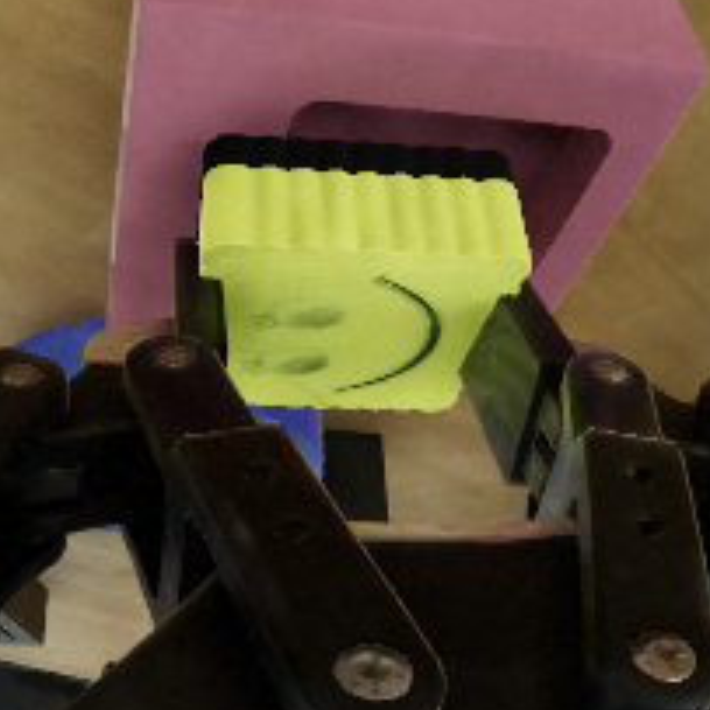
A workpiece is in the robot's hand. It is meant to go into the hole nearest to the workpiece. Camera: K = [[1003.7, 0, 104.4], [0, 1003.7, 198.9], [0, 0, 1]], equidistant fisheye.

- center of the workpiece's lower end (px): [338, 235]
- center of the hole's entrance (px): [418, 223]
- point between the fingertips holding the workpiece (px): [339, 295]
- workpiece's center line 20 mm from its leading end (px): [345, 332]
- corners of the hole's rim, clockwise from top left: [296, 97], [621, 131], [505, 316], [239, 300]
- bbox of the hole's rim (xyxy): [239, 97, 621, 316]
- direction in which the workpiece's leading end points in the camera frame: [0.08, -0.78, 0.62]
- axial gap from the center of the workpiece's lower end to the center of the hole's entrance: 1 mm
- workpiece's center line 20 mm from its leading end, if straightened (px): [348, 332]
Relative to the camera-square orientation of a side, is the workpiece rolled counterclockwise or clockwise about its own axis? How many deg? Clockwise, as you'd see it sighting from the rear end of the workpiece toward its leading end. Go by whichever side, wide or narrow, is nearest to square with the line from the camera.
clockwise, 12 deg
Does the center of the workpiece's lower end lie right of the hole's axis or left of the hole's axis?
left
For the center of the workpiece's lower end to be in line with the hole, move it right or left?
right
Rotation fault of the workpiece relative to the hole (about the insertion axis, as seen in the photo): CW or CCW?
CCW
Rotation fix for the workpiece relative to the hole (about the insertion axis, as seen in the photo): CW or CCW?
CW
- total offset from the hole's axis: 15 mm
